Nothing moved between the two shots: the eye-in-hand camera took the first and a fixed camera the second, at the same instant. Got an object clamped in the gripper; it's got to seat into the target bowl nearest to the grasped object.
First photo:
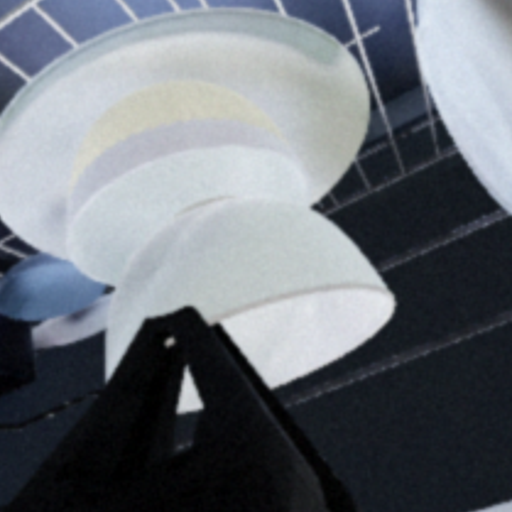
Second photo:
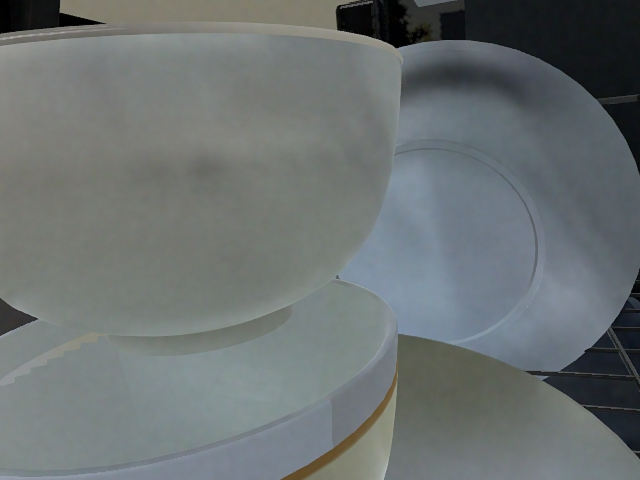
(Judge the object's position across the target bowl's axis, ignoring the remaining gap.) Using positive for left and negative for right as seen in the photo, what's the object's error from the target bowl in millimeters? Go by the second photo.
-6.6 mm
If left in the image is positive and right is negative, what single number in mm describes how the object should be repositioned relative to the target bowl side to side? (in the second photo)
+6.6 mm
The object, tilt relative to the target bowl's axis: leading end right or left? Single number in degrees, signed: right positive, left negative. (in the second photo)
-1.3
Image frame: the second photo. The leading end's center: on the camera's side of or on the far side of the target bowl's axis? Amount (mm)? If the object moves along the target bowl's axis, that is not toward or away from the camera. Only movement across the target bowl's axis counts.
3.2 mm to the far side
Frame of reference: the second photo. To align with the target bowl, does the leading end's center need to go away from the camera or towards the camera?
Towards
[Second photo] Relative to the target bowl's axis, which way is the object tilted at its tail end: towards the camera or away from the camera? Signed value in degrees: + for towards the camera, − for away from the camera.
-1.4
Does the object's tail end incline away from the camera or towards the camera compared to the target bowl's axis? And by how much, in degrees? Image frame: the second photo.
1.4° away
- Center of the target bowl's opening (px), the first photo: [195, 227]
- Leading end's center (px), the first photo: [211, 228]
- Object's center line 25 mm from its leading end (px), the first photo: [228, 276]
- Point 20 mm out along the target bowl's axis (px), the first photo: [205, 265]
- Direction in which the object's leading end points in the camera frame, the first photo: [-0.29, -0.77, 0.57]
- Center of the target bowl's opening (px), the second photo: [180, 335]
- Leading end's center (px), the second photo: [203, 318]
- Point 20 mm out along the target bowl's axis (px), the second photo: [168, 262]
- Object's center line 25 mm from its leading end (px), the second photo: [191, 228]
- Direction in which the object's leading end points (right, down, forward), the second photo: [0.09, 0.98, 0.18]
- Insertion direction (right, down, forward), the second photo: [0.10, 0.97, 0.21]
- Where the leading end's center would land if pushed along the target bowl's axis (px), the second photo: [205, 326]
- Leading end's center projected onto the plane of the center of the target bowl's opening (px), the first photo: [210, 224]
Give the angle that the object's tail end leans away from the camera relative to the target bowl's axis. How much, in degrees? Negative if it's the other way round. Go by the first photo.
-0.5
